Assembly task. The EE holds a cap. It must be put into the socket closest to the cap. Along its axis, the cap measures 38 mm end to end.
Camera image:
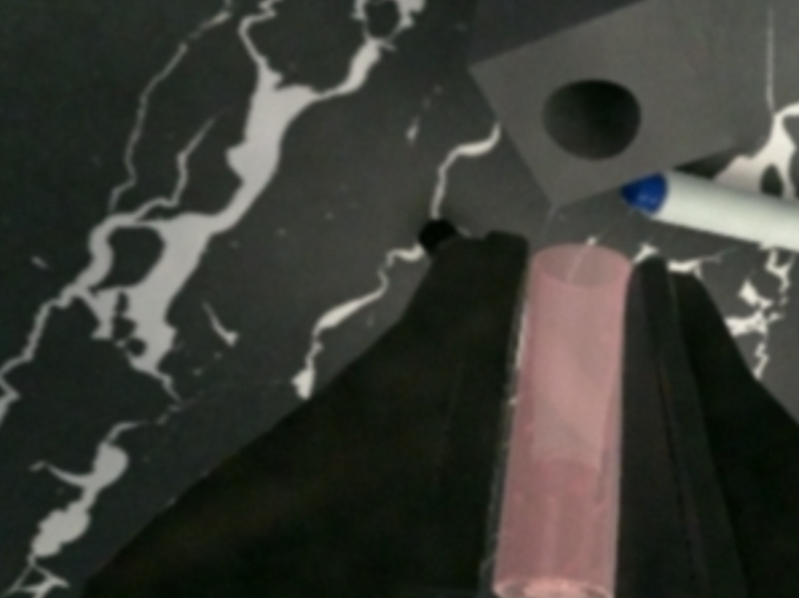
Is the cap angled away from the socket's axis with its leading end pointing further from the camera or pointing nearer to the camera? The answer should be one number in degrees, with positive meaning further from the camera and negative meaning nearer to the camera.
-22
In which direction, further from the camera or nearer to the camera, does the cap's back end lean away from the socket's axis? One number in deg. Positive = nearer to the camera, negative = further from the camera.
-22
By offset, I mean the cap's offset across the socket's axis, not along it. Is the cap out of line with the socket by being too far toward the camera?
Yes
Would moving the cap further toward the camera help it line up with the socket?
No
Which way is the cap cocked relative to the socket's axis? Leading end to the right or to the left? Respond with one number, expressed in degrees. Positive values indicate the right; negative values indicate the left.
+1
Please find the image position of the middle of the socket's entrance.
(592,119)
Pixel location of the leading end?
(582,266)
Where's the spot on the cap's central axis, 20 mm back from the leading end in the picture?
(568,428)
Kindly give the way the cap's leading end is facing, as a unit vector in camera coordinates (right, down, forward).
[0.08, -0.84, 0.54]
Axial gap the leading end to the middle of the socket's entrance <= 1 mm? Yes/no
no
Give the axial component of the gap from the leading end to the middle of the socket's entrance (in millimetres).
33.4
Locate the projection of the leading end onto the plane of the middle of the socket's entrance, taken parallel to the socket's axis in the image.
(593,103)
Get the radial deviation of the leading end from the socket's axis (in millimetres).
2.8
